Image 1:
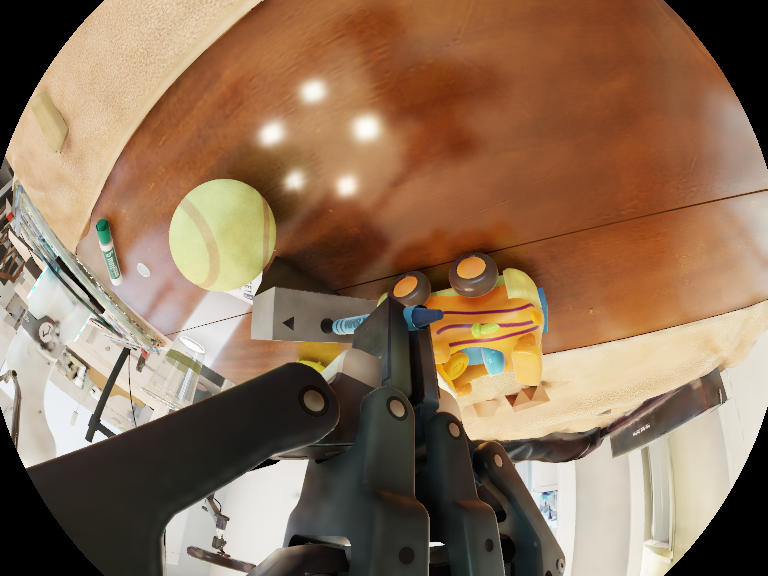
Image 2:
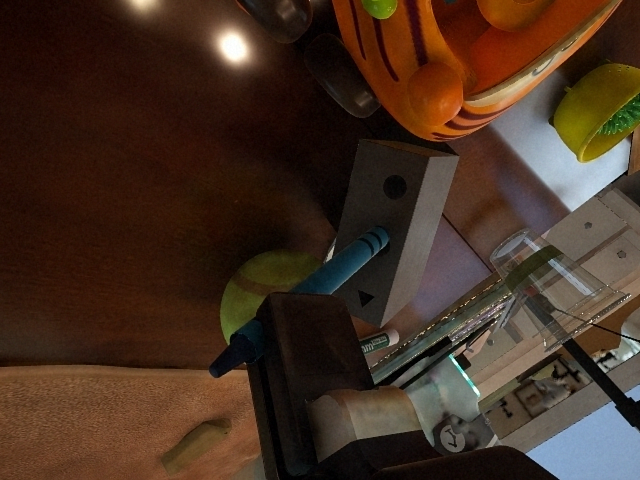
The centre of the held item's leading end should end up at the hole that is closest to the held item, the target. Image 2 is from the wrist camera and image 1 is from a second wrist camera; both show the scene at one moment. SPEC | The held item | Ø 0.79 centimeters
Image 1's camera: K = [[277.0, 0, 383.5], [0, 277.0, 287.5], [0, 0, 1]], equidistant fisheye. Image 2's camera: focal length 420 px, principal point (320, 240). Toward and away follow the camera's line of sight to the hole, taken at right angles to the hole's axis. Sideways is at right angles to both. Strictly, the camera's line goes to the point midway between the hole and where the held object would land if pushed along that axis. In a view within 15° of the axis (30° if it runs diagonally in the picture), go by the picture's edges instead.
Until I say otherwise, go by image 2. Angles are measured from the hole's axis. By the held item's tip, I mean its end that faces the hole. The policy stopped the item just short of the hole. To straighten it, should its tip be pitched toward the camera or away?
Its tip should be pitched away from the camera.
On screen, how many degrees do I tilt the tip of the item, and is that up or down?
8.3°, down
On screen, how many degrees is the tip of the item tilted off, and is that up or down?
8.3°, up
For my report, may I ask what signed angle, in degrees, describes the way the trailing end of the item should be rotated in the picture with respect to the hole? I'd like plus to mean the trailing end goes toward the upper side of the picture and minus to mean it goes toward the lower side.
+8.3°
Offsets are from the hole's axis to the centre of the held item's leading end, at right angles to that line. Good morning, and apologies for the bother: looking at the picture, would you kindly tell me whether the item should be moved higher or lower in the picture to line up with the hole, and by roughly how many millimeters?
Lower, by 3.1 mm
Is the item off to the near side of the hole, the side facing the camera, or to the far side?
near
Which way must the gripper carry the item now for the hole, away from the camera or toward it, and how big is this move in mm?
Away from the camera, 3.6 mm.
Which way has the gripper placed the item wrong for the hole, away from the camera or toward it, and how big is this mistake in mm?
Toward the camera, 3.6 mm.
